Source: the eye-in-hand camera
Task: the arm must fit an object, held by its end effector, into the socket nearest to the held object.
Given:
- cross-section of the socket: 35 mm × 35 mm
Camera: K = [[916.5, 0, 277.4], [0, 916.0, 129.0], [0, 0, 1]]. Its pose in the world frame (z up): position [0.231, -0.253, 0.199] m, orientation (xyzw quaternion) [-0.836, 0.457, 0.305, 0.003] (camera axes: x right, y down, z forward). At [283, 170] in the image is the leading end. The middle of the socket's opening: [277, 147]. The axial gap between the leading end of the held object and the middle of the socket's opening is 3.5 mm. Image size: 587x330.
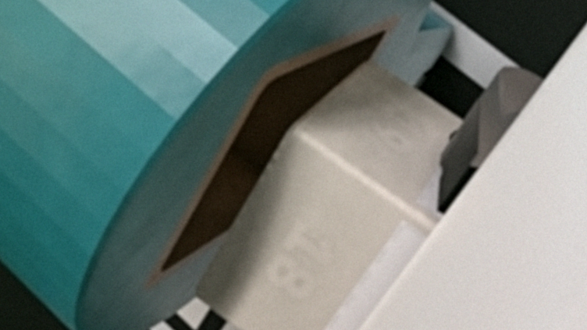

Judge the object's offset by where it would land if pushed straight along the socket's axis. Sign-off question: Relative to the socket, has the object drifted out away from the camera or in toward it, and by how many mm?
In toward the camera, 3 mm

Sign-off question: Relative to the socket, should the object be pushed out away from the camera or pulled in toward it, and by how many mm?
Out away from the camera, 3 mm

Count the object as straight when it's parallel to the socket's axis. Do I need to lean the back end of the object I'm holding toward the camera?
Yes.

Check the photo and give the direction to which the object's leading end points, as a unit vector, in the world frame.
[0.04, 0.99, 0.14]

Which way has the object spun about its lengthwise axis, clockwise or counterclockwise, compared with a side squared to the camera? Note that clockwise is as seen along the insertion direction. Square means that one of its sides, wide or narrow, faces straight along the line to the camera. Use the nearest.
Counterclockwise

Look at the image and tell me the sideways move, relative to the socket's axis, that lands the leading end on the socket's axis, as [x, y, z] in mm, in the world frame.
[0.1, 0.0, -3.4]

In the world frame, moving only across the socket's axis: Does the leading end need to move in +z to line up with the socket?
No

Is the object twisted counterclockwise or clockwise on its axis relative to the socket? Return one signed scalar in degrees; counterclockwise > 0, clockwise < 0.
-1

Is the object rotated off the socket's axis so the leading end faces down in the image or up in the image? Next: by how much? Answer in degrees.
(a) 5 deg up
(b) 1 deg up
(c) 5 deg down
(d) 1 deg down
c

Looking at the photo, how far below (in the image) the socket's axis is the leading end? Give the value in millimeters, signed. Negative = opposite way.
2

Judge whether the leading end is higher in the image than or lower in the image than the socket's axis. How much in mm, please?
Lower, 2 mm

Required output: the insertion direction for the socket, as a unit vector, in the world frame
[0.05, 1.00, 0.00]

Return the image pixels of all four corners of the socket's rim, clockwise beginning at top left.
[266, 81], [390, 27], [285, 192], [155, 277]

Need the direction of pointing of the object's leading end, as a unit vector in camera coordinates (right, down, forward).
[-0.81, -0.57, 0.15]

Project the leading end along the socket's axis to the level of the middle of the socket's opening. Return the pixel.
[264, 154]

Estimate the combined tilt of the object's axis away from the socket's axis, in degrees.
8 deg
